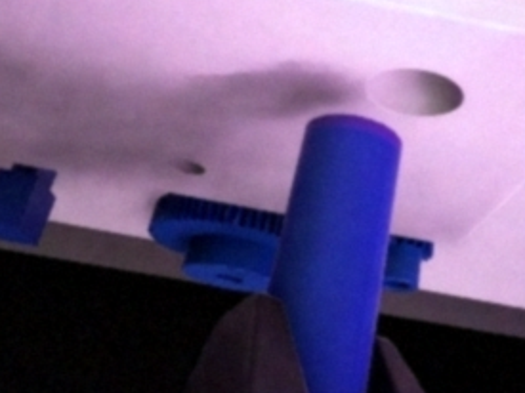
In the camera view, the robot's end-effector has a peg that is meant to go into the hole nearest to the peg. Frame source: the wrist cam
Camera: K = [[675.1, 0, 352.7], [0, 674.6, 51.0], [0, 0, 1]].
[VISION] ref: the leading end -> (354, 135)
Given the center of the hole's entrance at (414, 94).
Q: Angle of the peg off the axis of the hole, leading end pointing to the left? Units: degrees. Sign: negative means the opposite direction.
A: -2
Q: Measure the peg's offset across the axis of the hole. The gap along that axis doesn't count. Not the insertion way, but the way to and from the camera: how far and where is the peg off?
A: 3.5 mm too close to the camera
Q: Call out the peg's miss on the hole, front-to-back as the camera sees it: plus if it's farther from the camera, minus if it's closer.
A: -3.5 mm
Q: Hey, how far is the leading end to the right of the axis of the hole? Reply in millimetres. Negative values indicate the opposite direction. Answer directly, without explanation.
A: -9.1
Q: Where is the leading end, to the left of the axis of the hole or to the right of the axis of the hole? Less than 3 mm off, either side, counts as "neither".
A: left
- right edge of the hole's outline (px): (463, 101)
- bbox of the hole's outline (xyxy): [366, 69, 463, 117]
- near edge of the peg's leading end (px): (355, 113)
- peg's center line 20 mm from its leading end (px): (330, 258)
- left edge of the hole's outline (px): (366, 88)
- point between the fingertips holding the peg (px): (316, 327)
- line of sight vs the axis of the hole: 61 deg
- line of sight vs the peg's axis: 66 deg
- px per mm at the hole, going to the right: 5.8
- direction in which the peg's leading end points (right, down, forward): [0.18, -0.84, 0.52]
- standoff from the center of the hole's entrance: 10.9 mm
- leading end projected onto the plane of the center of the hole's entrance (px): (363, 77)
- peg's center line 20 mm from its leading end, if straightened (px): (334, 258)
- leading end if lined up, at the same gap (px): (408, 152)
